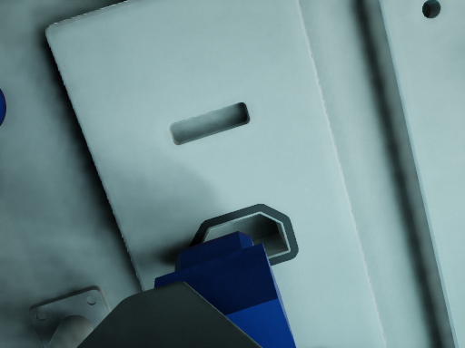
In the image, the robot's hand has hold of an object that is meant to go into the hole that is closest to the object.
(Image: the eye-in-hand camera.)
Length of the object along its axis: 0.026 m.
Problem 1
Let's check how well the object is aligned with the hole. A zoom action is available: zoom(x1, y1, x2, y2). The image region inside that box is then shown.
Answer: zoom(90, 78, 360, 348)
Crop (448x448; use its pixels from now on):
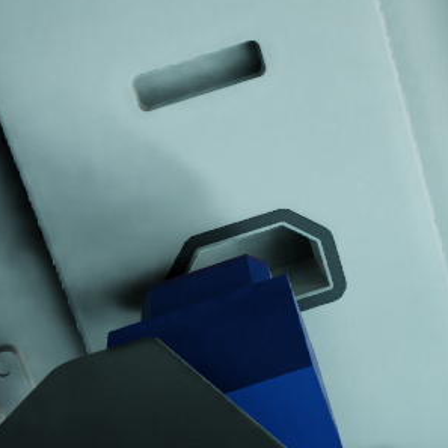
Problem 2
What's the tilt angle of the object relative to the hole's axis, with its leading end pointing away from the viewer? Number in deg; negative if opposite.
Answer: -11
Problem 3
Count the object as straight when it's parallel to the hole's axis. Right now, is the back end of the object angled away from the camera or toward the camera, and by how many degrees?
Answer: Away from the camera, 11 degrees
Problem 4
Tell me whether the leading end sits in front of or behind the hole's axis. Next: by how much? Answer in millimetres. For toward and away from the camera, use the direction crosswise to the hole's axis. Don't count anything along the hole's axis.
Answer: behind, 0.1 mm
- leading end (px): (208, 294)
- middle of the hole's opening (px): (252, 273)
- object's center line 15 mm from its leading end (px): (217, 371)
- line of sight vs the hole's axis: 21°
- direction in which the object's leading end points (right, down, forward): [-0.09, -0.40, 0.91]
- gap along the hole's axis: 4.5 mm
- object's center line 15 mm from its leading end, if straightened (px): (213, 347)
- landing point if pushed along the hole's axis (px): (207, 282)
